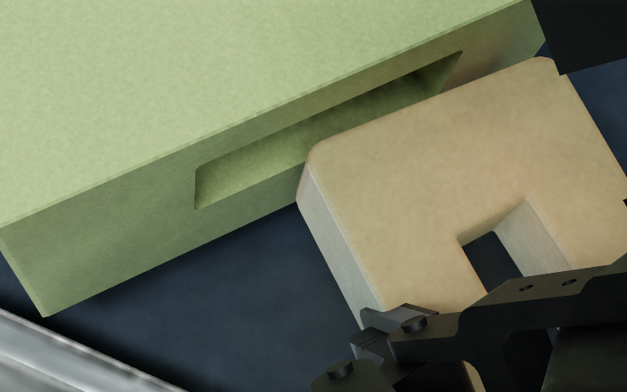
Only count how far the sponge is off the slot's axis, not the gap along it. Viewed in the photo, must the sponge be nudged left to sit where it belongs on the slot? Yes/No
Yes

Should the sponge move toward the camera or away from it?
toward

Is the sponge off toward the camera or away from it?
away

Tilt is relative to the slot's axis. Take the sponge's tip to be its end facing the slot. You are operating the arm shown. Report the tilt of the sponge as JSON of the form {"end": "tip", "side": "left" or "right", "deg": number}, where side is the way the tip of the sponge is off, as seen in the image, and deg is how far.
{"end": "tip", "side": "right", "deg": 3}
